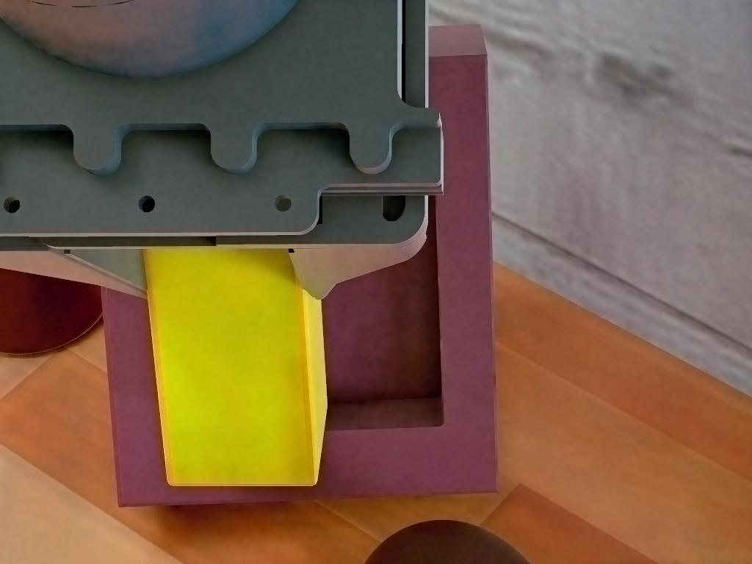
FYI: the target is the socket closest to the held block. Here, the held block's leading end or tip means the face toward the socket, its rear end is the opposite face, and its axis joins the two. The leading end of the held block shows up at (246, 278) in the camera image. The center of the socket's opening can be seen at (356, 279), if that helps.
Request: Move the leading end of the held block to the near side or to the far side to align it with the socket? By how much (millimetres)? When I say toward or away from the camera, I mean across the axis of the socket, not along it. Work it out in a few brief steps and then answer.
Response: Leading end at (246, 278), socket at (356, 279)
Gap along the axis ≈ 10.6 mm
Pushed straight in, it lands at (249, 261)
Its miss has a component of 7.4 px to the near side
Scale that way ≈ 4.81 px/mm
Offset = 7.4 / 4.81 = 1.5 mm
So: 1.5 mm to the far side
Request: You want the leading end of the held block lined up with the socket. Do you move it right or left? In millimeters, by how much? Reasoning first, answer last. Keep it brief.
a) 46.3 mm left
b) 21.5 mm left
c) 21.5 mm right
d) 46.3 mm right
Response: Leading end at (246, 278), socket at (356, 279)
Gap along the axis ≈ 10.6 mm
Pushed straight in, it lands at (249, 261)
Its miss has a component of 108.6 px left
Scale that way ≈ 5.05 px/mm
Offset = 108.6 / 5.05 = 21.5 mm
So: c
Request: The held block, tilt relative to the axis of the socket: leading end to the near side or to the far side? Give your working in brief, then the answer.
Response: Leading end at (246, 278)
20 mm back along its center line: (235, 333)
If it were straight, that would be at (240, 310)
The difference has a component of 24.1 px to the far side
At about 5.1 px/mm, that's 24.1 / 5.1 = 4.7 mm
Its rear end leans asin(4.7 / 20) = 14° that way, so its leading end points to the near side
So: near side
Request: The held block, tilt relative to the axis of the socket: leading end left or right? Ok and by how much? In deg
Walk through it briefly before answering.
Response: Leading end at (246, 278)
20 mm back along its center line: (235, 333)
If it were straight, that would be at (240, 310)
The difference has a component of 4.0 px left
At about 5.39 px/mm, that's 4.0 / 5.39 = 0.7 mm
Its rear end leans asin(0.7 / 20) = 2° that way, so its leading end points right
So: 2 degrees right
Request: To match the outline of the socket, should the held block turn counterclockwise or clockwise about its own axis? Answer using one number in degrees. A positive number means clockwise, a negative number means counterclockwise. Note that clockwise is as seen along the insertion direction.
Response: 0
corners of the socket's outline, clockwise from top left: (264, 125), (434, 118), (444, 426), (281, 432)
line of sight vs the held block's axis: 32 degrees
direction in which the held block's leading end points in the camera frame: [0.06, -0.51, 0.86]
